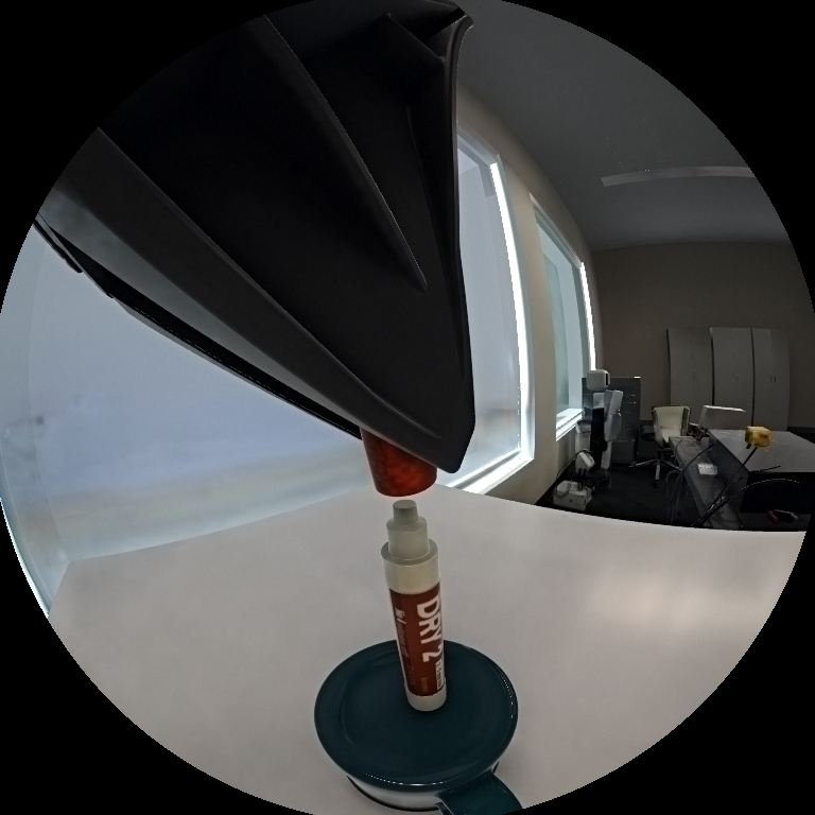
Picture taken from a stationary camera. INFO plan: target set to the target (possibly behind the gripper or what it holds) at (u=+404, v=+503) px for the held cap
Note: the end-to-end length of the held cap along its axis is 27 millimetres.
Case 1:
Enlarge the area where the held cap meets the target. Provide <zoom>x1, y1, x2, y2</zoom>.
<zoom>330, 390, 480, 540</zoom>
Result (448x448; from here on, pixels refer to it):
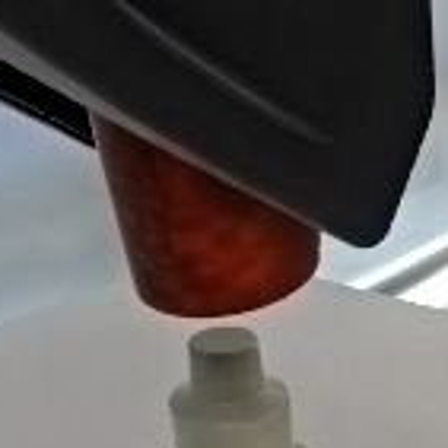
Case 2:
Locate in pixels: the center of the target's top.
(223, 338)
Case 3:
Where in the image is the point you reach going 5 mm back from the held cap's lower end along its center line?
(217, 212)
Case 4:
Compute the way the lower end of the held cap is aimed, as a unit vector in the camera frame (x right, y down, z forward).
[0.16, 0.97, 0.20]
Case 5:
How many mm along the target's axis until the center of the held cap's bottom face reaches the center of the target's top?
11 mm
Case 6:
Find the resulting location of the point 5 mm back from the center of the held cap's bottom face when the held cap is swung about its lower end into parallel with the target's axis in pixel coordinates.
(224, 209)
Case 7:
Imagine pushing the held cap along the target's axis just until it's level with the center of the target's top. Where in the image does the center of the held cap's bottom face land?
(236, 395)
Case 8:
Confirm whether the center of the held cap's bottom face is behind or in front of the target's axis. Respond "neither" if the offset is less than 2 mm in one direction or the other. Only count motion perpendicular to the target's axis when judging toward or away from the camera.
In front
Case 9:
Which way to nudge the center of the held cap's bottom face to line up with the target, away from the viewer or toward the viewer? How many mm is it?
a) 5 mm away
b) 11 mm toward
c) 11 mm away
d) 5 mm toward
c
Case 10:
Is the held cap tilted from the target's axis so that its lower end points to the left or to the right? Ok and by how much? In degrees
6° right
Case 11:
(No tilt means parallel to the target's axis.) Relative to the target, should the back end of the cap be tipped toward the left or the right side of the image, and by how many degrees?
Toward the right side, 6 degrees
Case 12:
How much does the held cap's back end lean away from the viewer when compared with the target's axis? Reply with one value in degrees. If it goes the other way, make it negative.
-6
